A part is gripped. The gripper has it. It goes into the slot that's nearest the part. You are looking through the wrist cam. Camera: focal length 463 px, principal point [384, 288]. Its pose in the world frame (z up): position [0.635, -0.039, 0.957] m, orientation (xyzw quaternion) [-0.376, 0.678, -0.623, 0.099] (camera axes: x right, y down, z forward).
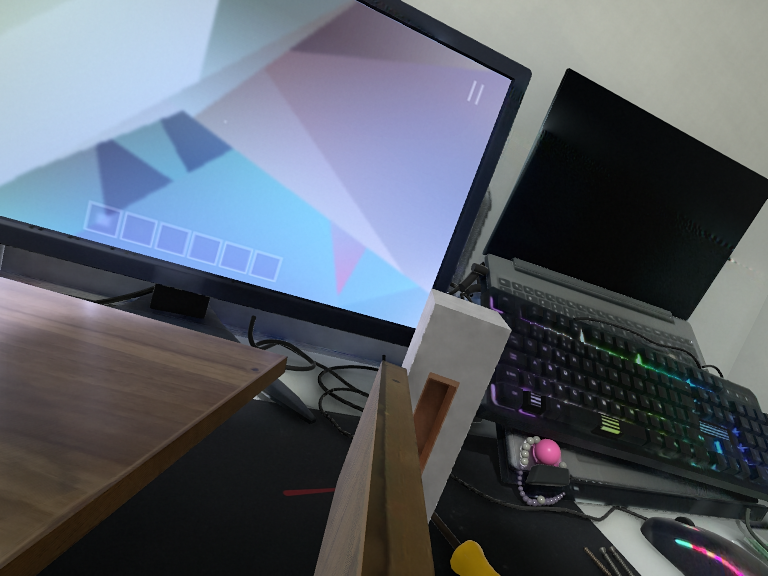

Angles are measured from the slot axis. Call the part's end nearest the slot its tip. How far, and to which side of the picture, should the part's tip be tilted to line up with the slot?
2° to the right

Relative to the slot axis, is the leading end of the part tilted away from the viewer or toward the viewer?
Away

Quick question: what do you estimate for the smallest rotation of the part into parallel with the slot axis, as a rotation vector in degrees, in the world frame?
[-7, -5, 1]

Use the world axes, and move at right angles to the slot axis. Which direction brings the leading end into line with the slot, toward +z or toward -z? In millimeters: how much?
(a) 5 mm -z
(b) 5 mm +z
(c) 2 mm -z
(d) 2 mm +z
a

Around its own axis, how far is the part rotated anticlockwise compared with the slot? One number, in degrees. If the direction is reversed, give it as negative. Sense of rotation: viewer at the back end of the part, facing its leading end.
0

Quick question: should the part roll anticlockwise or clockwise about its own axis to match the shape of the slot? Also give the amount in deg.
0 degrees

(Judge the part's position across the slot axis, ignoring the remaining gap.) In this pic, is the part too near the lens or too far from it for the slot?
Too near

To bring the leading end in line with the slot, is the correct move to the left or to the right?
Right

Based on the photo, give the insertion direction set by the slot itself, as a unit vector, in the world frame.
[0.63, -0.77, 0.00]
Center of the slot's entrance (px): [419, 438]
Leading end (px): [371, 425]
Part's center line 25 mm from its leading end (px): [369, 445]
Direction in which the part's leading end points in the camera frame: [0.02, -0.06, 1.00]
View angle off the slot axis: 30 degrees
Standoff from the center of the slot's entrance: 13 mm
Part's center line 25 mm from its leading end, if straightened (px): [367, 453]
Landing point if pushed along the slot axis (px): [373, 413]
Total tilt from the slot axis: 8 degrees
